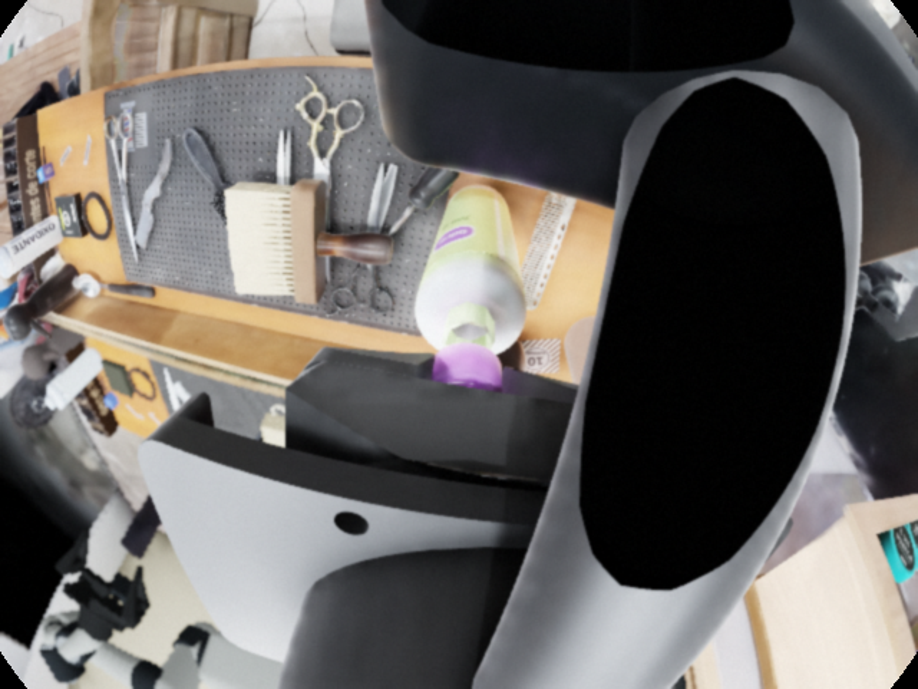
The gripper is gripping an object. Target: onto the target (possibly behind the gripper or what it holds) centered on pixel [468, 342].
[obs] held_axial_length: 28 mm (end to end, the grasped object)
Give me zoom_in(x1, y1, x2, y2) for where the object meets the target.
zoom_in(390, 250, 540, 400)
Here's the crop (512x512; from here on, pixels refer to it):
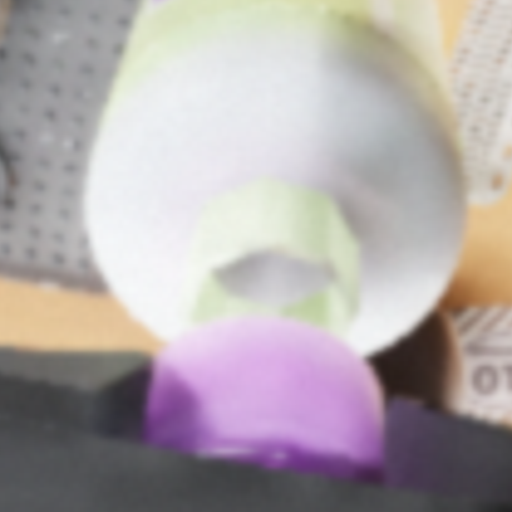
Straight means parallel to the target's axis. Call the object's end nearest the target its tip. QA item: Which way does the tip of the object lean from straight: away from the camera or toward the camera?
The tip leans 7° toward the camera.
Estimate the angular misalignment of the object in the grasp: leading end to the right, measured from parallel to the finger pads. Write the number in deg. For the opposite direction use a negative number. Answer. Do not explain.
-1
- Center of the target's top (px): x=268, y=314
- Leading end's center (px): x=261, y=399
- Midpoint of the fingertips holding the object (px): x=260, y=429
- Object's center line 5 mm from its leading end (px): x=259, y=431
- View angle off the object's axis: 46°
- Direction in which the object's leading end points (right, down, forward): [0.06, -0.68, 0.73]
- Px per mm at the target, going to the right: 8.1
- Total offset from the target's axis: 0 mm
